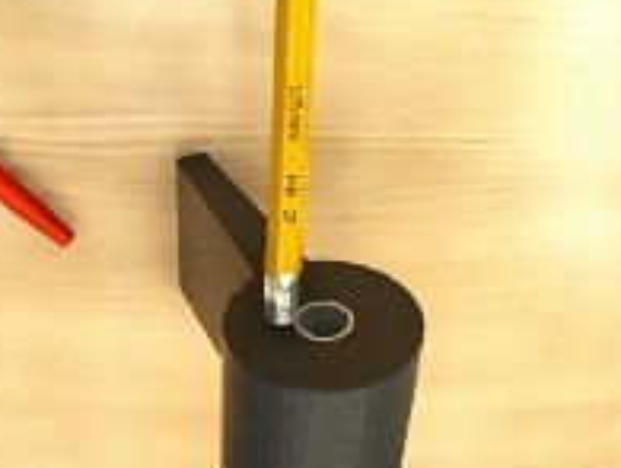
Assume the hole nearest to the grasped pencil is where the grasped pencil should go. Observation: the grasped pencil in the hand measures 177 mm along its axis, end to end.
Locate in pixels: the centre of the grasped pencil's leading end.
(280, 314)
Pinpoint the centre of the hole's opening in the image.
(323, 320)
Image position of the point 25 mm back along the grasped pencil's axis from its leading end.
(286, 223)
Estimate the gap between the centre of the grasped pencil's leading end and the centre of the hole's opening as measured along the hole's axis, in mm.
1.8
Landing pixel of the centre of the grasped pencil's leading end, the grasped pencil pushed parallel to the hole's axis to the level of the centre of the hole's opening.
(280, 319)
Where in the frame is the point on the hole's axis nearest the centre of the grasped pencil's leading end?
(324, 314)
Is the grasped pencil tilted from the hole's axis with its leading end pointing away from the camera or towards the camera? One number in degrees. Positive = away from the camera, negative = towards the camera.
-2.4
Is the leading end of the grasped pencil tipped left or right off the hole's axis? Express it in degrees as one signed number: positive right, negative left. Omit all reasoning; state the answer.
-0.8
